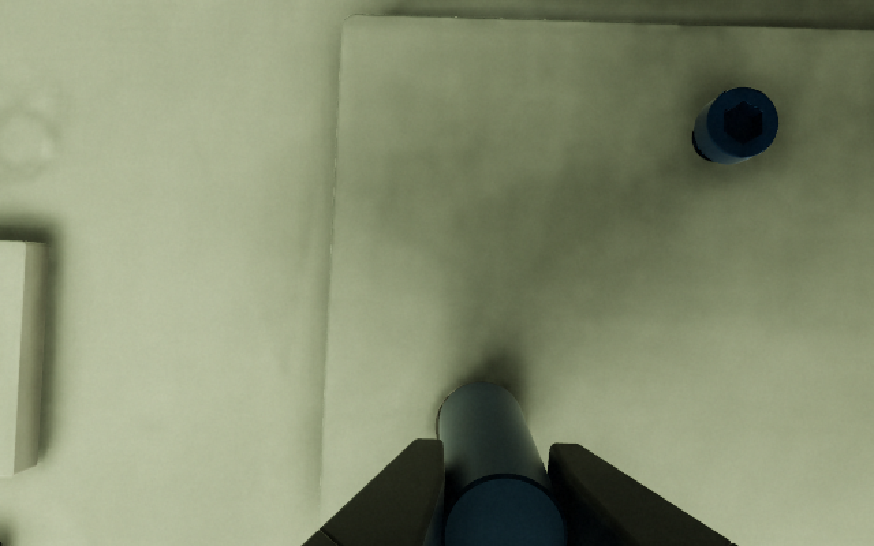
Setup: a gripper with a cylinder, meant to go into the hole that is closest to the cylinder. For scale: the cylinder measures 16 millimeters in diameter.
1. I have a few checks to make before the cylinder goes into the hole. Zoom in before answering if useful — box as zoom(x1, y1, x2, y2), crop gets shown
zoom(390, 286, 650, 546)
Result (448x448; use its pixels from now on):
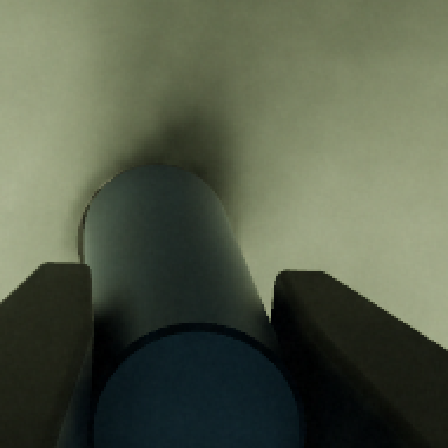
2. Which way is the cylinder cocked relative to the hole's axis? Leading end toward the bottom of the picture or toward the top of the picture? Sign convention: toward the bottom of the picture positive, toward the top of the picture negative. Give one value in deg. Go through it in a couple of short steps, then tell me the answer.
Leading end at [155, 232]
30 mm back along its center line: [176, 333]
If it were straight, that would be at [162, 295]
The difference has a component of 38.0 px toward the bottom of the picture
At about 11.5 px/mm, that's 38.0 / 11.5 = 3.3 mm
Its tail end leans asin(3.3 / 30) = 6° that way, so its leading end points toward the top of the picture
Answer: -6
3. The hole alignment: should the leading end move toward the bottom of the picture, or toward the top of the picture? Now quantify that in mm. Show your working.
Leading end at [155, 232], hole at [153, 242]
Gap along the axis ≈ 5.1 mm
Pushed straight in, it lands at [154, 224]
Its miss has a component of 17.3 px toward the top of the picture
Scale that way ≈ 8.75 px/mm
Offset = 17.3 / 8.75 = 2.0 mm
Answer: Down, 2.0 mm
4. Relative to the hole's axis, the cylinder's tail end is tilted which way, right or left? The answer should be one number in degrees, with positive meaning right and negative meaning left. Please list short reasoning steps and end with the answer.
Leading end at [155, 232]
30 mm back along its center line: [176, 333]
If it were straight, that would be at [162, 295]
The difference has a component of 13.4 px right
At about 11.47 px/mm, that's 13.4 / 11.47 = 1.2 mm
Its tail end leans asin(1.2 / 30) = 2° that way, so its leading end points left
Answer: 2
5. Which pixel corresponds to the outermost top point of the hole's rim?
[152, 166]
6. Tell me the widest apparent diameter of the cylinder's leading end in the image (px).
144 px
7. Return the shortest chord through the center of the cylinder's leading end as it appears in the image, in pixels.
140 px
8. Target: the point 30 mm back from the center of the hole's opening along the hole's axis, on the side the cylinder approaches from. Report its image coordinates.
[159, 304]
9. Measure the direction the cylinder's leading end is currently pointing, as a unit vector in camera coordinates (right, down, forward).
[0.00, -0.09, 1.00]
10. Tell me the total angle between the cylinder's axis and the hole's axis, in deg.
7°
